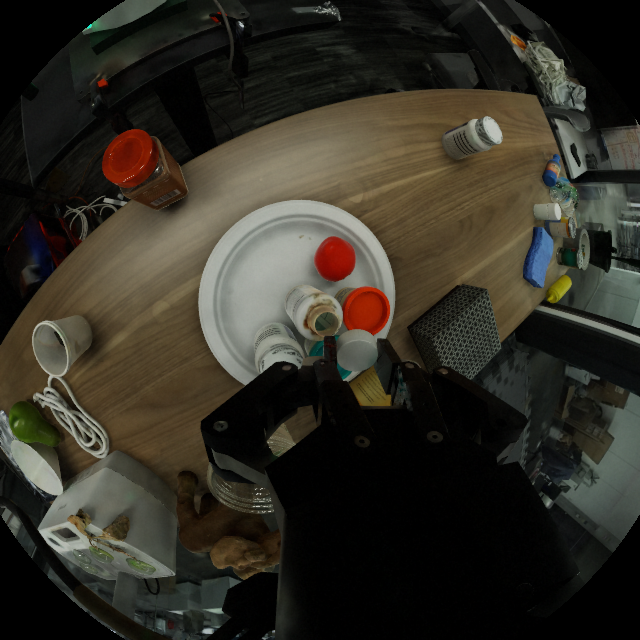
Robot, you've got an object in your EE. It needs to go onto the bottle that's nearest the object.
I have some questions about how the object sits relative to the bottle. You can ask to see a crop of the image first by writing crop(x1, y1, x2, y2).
crop(300, 250, 410, 360)
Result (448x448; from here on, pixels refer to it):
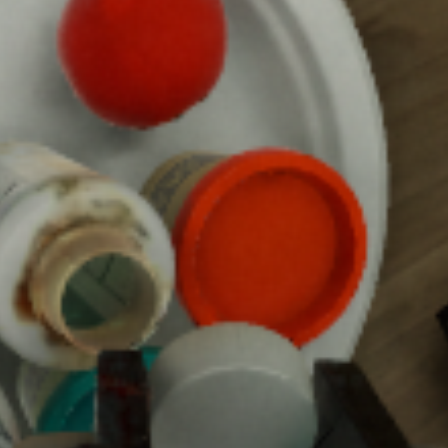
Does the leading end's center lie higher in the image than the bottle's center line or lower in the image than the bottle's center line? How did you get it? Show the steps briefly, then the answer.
Leading end at [226, 390], bottle at [110, 302]
Gap along the axis ≈ 37.1 mm
Pushed straight on, it lands at [154, 326]
Its miss has a component of 27.2 px down in the image
Scale that way ≈ 5.02 px/mm
Offset = 27.2 / 5.02 = 5.4 mm
=> Lower
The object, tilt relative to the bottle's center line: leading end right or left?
Right
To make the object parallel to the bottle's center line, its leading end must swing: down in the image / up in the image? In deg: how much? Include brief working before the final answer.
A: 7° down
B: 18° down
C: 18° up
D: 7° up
Leading end at [226, 390]
10 mm back along its center line: [232, 430]
If it were straight, that would be at [251, 411]
The difference has a component of 18.9 px down in the image
At about 6.04 px/mm, that's 18.9 / 6.04 = 3.1 mm
Its back end leans asin(3.1 / 10) = 18° that way, so its leading end points up in the image
=> B
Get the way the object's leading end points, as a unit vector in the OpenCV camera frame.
[0.02, -0.54, 0.84]
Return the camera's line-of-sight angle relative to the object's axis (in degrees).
39
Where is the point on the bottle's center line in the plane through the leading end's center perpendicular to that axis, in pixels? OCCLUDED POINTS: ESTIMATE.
[175, 363]
